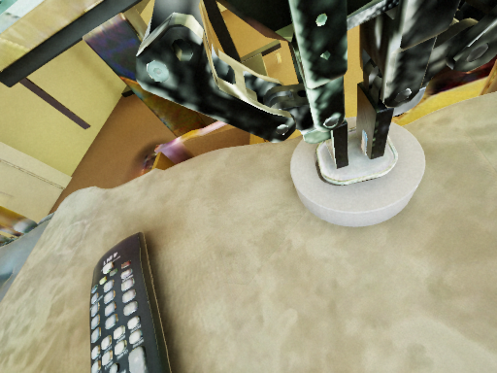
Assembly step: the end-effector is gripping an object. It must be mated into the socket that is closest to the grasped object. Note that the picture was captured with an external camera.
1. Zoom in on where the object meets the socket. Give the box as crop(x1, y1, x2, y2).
crop(300, 70, 460, 230)
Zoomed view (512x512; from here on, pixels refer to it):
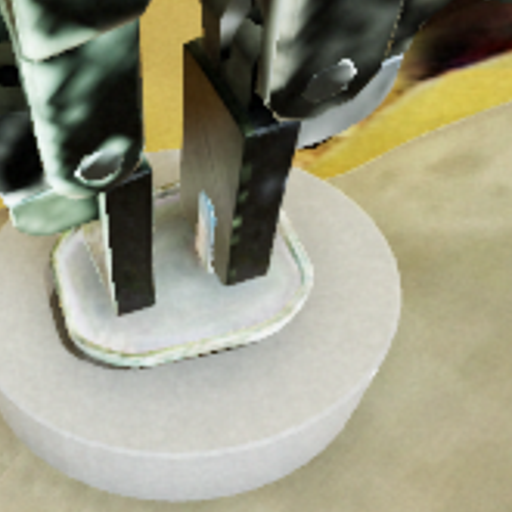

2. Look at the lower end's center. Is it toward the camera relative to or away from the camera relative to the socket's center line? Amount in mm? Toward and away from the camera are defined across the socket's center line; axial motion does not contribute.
Toward, 5 mm

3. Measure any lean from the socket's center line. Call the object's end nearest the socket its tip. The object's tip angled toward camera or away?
away
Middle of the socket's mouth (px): (157, 282)
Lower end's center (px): (169, 273)
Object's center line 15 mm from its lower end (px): (169, 225)
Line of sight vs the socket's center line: 38°
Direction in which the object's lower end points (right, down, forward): [0.41, 0.42, 0.81]
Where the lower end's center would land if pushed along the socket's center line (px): (167, 301)
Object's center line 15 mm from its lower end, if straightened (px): (172, 218)
